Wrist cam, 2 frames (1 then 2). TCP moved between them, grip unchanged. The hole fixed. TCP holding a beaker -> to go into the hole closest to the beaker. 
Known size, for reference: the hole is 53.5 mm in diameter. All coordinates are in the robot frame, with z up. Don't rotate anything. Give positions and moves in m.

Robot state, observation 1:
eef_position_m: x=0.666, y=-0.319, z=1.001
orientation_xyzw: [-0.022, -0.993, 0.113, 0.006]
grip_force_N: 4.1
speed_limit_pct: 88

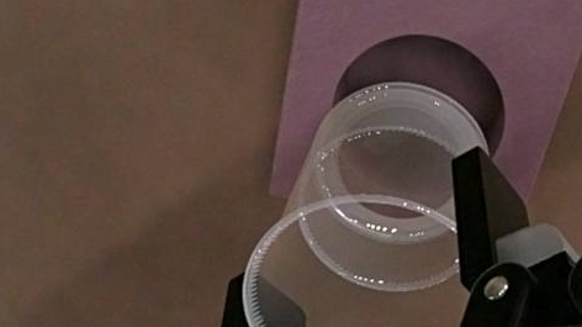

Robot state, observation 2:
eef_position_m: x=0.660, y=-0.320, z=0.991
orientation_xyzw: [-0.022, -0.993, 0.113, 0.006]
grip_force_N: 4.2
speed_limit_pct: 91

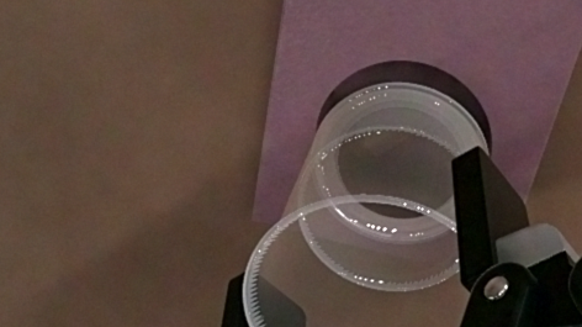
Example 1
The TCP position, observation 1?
x=0.666, y=-0.319, z=1.001
